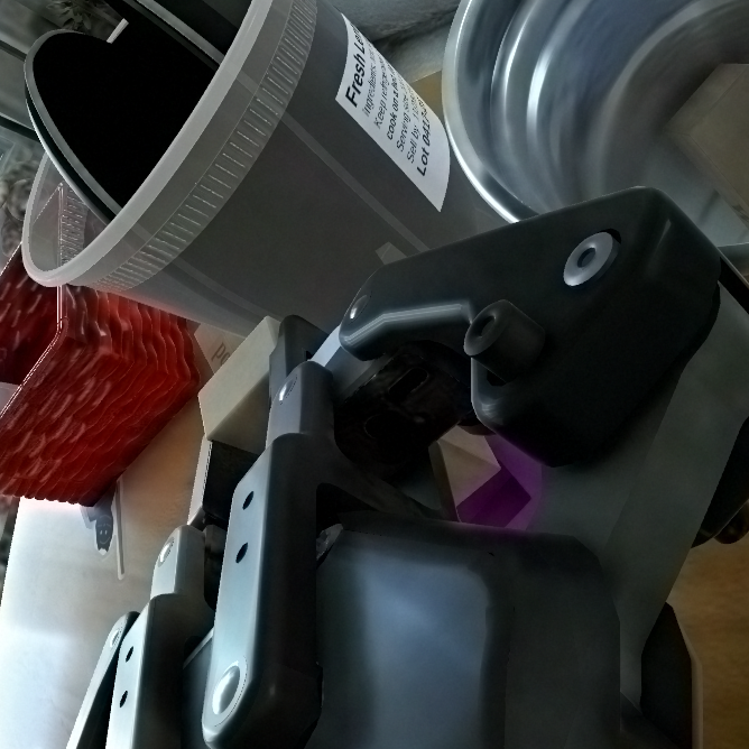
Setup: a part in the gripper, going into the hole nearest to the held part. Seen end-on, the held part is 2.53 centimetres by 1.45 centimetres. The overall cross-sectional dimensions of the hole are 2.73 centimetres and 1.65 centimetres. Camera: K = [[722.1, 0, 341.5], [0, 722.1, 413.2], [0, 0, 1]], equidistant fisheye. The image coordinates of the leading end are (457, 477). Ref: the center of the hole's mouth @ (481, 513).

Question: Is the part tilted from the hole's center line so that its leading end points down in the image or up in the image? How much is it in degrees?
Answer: 2° down
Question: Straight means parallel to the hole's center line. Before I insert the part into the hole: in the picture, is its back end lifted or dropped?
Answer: Lifted
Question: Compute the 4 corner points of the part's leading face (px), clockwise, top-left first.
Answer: (416, 485), (481, 429), (502, 469), (434, 525)
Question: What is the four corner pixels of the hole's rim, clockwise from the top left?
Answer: (497, 458), (532, 498), (464, 569), (434, 527)
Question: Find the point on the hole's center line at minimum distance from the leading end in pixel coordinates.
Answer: (467, 508)
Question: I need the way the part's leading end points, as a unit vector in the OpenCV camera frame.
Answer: [0.71, 0.33, 0.63]
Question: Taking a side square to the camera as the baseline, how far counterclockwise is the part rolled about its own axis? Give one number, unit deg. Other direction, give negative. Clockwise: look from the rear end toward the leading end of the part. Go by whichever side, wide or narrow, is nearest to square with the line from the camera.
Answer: -33
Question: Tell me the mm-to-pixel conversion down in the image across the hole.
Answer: 3.6
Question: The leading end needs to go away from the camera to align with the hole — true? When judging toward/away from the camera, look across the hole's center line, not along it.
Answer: no
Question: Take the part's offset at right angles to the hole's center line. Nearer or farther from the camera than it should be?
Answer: farther
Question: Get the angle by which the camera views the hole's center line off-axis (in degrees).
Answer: 34
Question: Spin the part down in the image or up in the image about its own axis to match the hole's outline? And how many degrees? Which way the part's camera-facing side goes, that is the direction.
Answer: 10° up
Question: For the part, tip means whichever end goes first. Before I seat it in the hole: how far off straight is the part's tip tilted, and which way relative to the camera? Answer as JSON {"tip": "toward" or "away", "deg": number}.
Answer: {"tip": "toward", "deg": 4}
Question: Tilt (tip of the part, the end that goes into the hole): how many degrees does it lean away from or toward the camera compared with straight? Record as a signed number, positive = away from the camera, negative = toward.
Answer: -4°
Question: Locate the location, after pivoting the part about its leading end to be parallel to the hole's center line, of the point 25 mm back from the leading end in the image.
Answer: (401, 455)
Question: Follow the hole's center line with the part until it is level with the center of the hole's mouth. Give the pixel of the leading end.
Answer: (471, 483)
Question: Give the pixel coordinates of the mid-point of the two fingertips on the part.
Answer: (286, 400)
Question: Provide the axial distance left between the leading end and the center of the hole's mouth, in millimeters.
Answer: 6.9
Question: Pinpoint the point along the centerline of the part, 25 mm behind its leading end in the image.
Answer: (398, 451)
